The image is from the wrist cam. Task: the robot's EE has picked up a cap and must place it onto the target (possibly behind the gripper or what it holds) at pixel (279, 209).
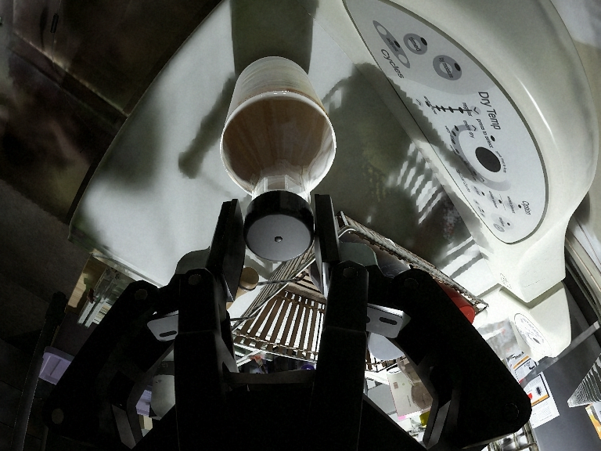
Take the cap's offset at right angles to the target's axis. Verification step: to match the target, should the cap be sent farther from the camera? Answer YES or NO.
NO

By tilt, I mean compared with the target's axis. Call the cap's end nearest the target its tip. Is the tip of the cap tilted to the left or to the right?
The tip is tilted to the right.
